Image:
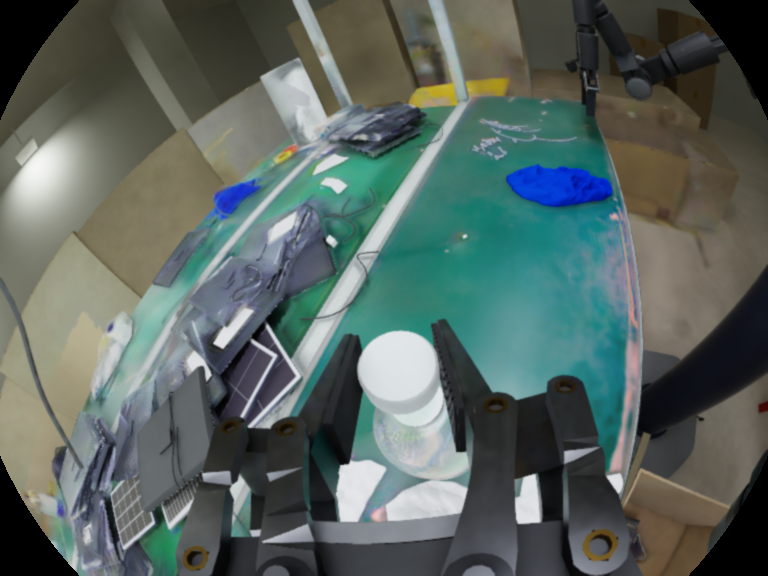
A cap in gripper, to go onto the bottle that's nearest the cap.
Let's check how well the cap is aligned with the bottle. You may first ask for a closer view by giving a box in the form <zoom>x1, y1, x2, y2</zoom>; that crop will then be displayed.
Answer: <zoom>340, 330, 480, 470</zoom>
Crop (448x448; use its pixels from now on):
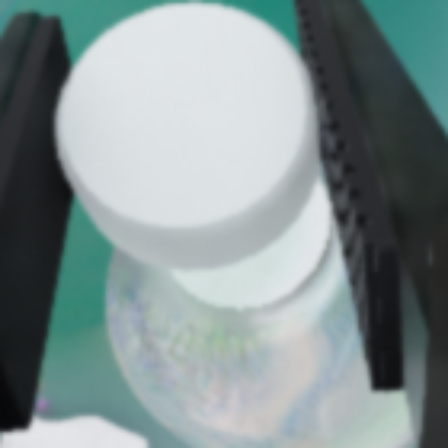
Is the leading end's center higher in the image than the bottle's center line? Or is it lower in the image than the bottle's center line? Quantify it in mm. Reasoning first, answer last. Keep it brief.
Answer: Leading end at (197, 156), bottle at (242, 224)
Gap along the axis ≈ 28.0 mm
Pushed straight on, it lands at (239, 208)
Its miss has a component of 16.6 px up in the image
Scale that way ≈ 5.47 px/mm
Offset = 16.6 / 5.47 = 3.0 mm
=> higher, 3.0 mm
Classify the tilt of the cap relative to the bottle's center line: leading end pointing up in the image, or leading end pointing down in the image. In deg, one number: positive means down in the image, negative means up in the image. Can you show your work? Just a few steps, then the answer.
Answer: Leading end at (197, 156)
10 mm back along its center line: (189, 130)
If it were straight, that would be at (178, 132)
The difference has a component of 1.0 px up in the image
At about 6.71 px/mm, that's 1.0 / 6.71 = 0.1 mm
Its tail end leans asin(0.1 / 10) = 1° that way, so its leading end points down in the image
=> 1
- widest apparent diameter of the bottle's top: 175 px
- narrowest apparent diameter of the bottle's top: 161 px
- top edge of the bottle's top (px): (239, 143)
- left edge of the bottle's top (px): (158, 232)
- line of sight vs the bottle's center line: 20 deg
